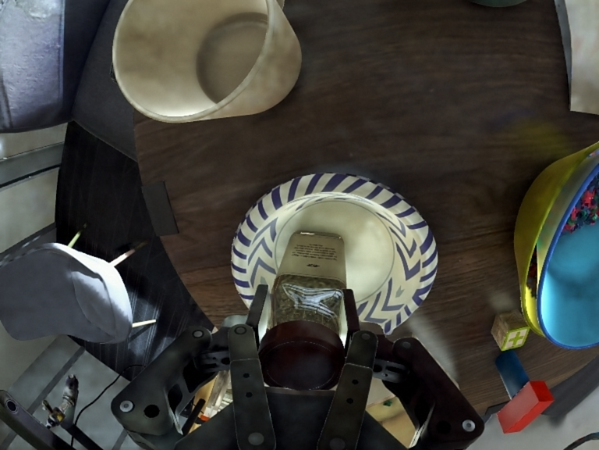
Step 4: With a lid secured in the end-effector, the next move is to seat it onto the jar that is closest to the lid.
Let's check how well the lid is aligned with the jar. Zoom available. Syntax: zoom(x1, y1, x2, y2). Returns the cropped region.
zoom(230, 260, 370, 400)
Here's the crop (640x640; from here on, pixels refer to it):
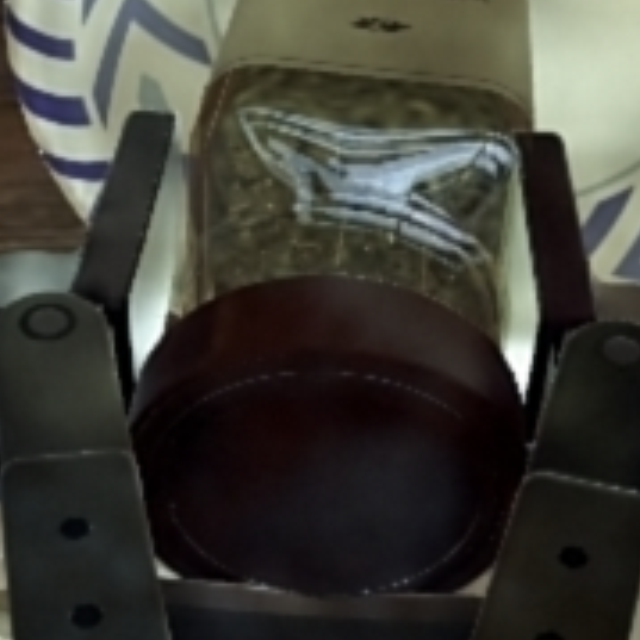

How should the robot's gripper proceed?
Tilt the lid's back end 3.7° left and 3.9° to the far side, pivoting on its leading end. Then guide it straight on.
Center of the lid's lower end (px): (327, 422)
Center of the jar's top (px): (331, 385)
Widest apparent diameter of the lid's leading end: 388 px
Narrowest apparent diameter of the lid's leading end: 274 px
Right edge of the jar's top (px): (493, 407)
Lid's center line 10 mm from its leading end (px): (323, 487)
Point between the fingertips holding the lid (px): (342, 174)
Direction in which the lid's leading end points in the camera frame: [0.05, -0.32, 0.95]
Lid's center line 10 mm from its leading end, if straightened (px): (316, 490)
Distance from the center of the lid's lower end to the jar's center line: 0.5 mm
